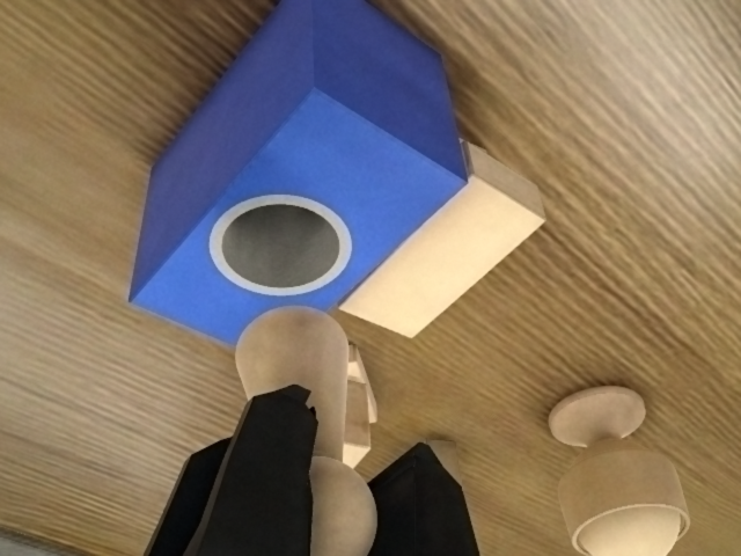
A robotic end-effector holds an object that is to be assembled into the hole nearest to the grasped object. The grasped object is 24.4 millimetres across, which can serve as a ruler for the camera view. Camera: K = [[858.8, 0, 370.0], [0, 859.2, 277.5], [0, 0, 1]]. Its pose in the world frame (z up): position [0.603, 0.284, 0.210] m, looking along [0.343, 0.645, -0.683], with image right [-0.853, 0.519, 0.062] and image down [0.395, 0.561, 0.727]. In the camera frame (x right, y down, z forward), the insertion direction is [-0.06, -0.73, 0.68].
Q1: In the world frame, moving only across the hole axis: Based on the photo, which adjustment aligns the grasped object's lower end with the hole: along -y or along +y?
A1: +y
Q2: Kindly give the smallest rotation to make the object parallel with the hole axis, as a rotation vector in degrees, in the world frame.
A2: [-13, 14, 0]
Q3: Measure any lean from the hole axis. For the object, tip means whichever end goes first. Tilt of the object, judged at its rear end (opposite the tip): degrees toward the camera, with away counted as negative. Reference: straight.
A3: 18°
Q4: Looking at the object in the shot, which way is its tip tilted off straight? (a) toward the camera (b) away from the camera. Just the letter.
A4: b
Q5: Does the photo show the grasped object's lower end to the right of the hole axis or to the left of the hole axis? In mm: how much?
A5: right, 3 mm
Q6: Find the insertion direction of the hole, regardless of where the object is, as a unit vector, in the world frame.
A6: [0.00, 0.00, -1.00]
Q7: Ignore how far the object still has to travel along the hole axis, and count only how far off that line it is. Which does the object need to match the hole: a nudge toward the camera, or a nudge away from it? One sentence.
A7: It needs a nudge away from the camera.
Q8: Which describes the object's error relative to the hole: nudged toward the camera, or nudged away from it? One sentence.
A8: It's nudged toward the camera.
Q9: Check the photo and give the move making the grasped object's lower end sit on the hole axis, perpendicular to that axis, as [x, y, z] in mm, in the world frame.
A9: [5.8, 3.3, 0.0]
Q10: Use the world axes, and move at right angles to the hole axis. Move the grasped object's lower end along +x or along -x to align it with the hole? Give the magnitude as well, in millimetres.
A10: +x, 6 mm
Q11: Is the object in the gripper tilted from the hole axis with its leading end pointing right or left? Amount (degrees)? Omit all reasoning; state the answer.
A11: left, 4°
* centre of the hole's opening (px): (281, 248)
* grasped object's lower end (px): (292, 353)
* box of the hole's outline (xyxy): [221, 204, 339, 287]
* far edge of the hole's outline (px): (281, 287)
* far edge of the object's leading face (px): (293, 399)
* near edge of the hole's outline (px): (281, 204)
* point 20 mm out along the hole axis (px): (280, 308)
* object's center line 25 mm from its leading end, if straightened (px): (292, 453)
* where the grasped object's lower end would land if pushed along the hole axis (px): (292, 230)
